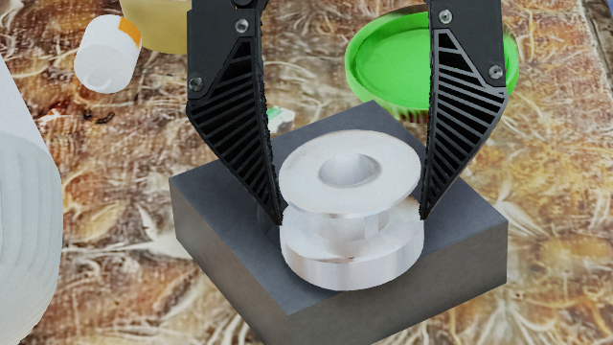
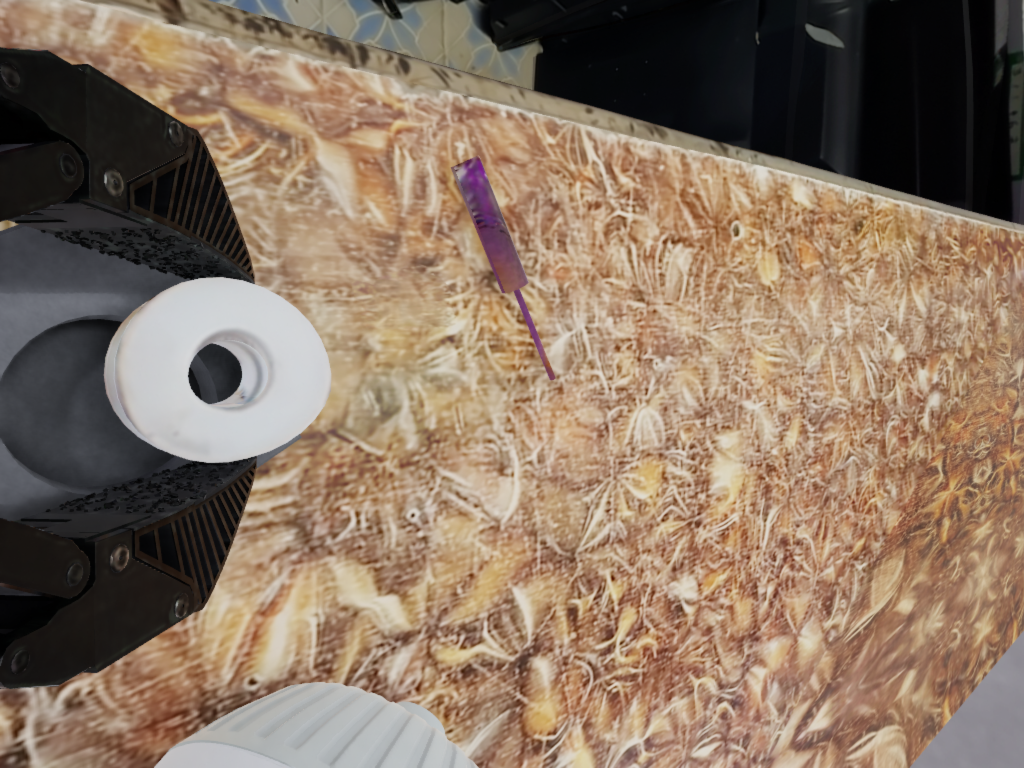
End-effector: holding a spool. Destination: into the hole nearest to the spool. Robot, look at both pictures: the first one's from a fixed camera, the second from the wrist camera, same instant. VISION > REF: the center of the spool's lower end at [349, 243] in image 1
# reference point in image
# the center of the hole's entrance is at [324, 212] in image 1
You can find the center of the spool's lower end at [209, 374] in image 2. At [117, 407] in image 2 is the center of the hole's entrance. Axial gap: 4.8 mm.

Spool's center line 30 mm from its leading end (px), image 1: [346, 173]
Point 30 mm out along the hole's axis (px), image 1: [320, 147]
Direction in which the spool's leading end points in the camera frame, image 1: [0.05, 0.83, 0.55]
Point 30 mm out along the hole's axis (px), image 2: [137, 412]
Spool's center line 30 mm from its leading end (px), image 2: [232, 374]
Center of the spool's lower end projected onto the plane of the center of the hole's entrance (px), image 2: [205, 374]
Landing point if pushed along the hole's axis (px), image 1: [350, 253]

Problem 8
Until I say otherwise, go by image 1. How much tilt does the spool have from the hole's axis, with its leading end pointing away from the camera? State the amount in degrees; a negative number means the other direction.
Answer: -4.0

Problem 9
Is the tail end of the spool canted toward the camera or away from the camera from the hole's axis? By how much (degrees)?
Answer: Away, 4.0°

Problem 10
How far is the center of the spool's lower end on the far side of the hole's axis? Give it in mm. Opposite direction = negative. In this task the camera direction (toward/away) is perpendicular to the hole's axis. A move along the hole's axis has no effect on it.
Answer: -24.0

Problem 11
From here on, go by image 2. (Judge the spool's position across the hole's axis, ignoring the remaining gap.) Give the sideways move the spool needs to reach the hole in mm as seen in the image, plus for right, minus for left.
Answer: -23.6 mm
